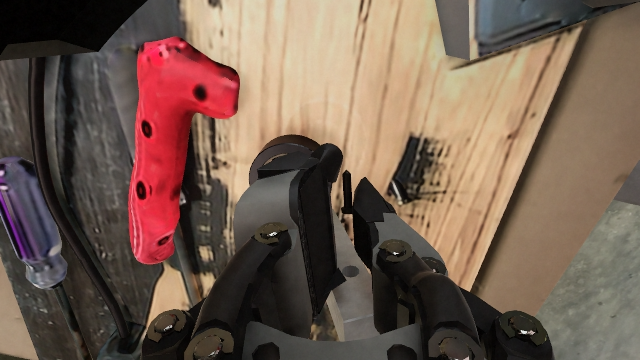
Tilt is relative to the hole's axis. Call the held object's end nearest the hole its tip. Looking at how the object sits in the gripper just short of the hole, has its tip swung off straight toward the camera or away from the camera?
Its tip has swung 10° toward the camera.

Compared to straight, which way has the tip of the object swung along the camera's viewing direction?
Toward the camera
